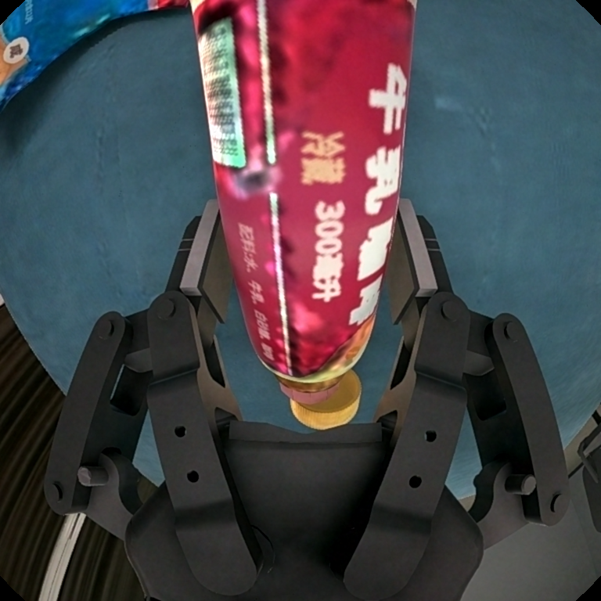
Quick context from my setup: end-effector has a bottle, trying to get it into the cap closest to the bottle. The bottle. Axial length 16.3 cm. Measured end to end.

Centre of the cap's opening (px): (325, 384)
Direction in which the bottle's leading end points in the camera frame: [0.03, 0.75, 0.66]
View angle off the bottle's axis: 33 degrees
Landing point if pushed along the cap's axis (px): (309, 382)
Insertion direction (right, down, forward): [0.03, 0.86, 0.51]
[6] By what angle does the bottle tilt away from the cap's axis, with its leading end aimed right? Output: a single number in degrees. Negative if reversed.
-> -1
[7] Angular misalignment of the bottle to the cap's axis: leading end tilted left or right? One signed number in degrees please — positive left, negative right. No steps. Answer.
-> 1
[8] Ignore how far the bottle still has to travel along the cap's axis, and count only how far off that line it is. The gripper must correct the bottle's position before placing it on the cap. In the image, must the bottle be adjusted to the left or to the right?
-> To the right
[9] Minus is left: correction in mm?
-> 8 mm
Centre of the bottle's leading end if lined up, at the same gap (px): (325, 379)
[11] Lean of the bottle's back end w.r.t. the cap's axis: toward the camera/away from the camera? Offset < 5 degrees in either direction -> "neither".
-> Toward
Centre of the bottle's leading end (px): (309, 377)
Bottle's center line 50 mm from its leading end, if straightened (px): (308, 293)
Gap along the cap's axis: 0.4 cm
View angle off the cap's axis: 42 degrees
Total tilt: 11 degrees
